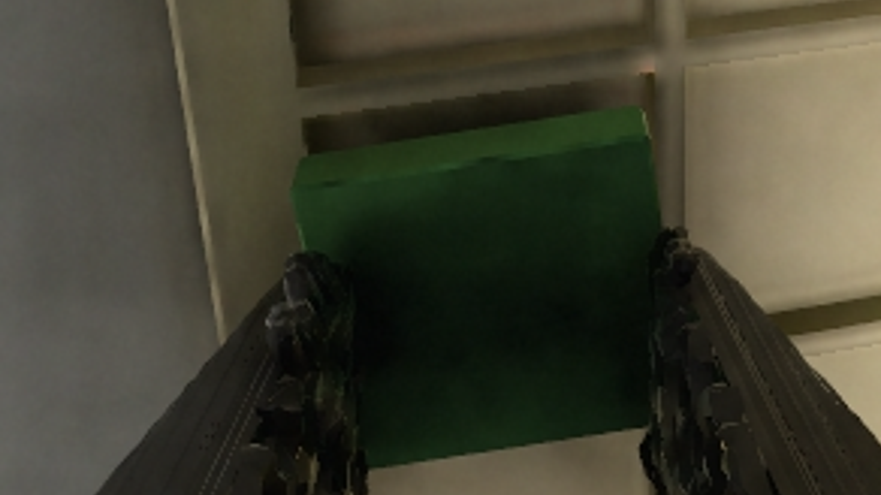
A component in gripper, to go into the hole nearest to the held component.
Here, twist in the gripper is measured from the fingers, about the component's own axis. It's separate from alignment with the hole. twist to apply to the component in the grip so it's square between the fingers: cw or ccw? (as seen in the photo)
cw
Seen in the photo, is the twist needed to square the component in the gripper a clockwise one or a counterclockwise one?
It's a clockwise twist.
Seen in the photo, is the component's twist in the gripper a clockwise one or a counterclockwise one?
It's a counterclockwise twist.
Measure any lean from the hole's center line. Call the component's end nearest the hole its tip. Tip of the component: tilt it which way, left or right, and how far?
8° to the left
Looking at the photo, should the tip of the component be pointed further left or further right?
It should be pointed further left.
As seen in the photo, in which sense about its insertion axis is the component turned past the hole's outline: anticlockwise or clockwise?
anticlockwise
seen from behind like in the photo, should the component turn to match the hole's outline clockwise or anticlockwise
clockwise
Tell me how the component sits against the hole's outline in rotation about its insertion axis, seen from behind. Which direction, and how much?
Counterclockwise, 6 degrees
